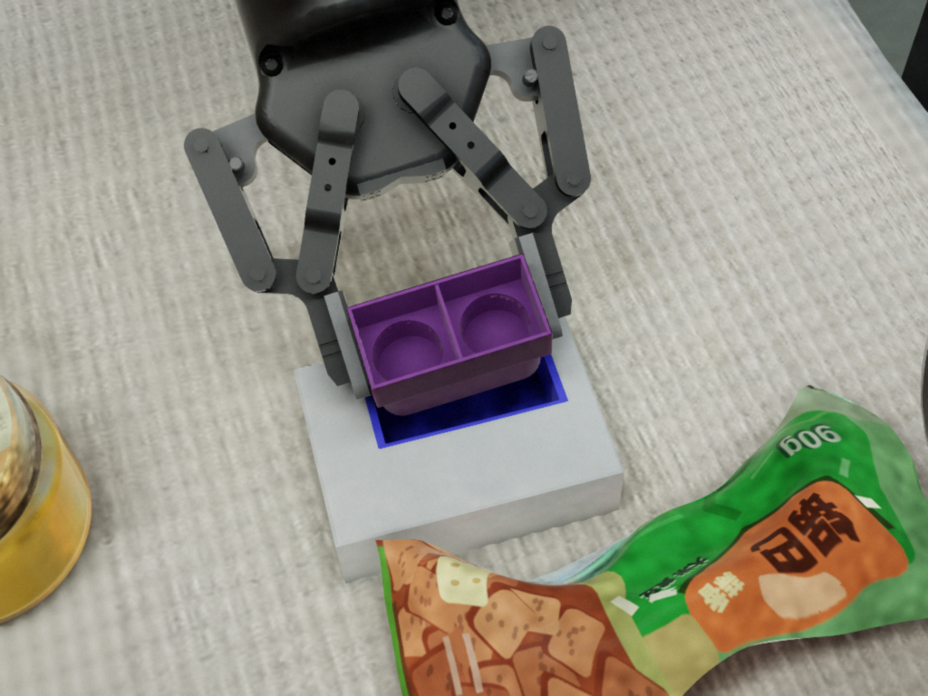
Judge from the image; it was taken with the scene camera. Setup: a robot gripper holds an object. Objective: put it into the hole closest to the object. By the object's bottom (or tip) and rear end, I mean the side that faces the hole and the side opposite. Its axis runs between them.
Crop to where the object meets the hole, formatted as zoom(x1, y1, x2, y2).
zoom(190, 140, 610, 560)
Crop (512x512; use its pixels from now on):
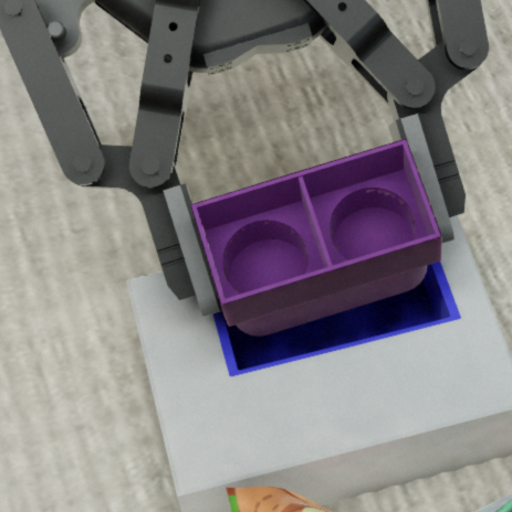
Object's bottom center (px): (323, 270)
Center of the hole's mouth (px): (330, 297)
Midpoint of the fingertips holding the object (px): (325, 271)
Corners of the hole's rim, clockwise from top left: (213, 278), (418, 228), (450, 317), (238, 370)
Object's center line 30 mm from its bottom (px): (317, 232)
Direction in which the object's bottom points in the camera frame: [0.05, 0.36, 0.93]
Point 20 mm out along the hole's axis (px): (328, 261)
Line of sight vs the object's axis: 21.0°
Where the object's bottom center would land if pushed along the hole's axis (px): (324, 280)

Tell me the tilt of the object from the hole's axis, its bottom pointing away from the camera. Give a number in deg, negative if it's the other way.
11.4

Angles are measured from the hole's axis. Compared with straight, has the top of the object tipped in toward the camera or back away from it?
It has tipped 11.4 degrees in toward the camera.

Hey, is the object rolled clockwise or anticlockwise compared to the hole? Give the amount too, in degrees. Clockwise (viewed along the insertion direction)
Anticlockwise, 1.7°

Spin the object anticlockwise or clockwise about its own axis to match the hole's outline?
Clockwise

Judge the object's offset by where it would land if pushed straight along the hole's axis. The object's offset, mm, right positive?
-2 mm

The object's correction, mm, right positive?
2 mm

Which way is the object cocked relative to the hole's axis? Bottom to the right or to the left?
Right

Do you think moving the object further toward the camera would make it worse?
No

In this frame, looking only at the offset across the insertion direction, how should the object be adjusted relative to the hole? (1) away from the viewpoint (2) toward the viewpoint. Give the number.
2
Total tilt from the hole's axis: 11.6°
